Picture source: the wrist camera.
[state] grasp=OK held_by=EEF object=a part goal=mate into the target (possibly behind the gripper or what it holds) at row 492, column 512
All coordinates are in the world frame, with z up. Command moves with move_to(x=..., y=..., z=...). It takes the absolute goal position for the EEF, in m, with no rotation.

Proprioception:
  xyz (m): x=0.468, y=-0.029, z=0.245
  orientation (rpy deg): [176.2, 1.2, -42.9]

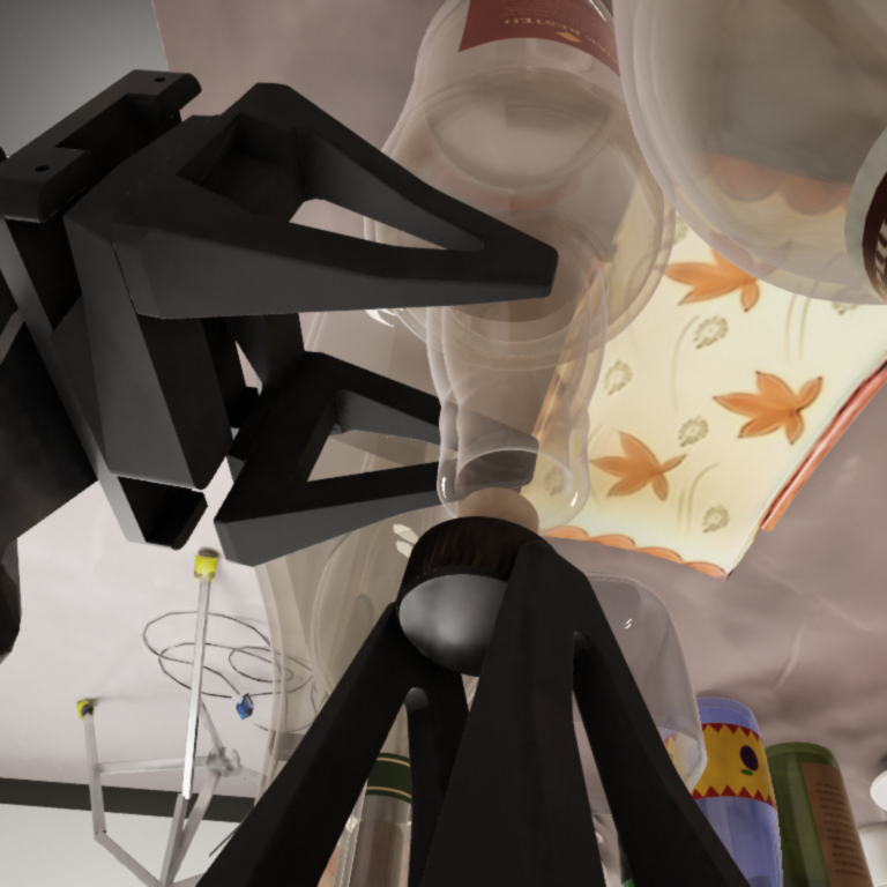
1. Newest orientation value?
[176.2, 1.2, -42.9]
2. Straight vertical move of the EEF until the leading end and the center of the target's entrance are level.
move_to(x=0.468, y=-0.029, z=0.239)
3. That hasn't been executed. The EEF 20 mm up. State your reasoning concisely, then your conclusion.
Now at x=0.468, y=-0.029, z=0.245
Move by x=0.000, y=0.000, z=0.020
x: 0.468 + 0.000 = 0.468
y: -0.029 + 0.000 = -0.029
z: 0.245 + 0.020 = 0.265
Final answer: move_to(x=0.468, y=-0.029, z=0.265)
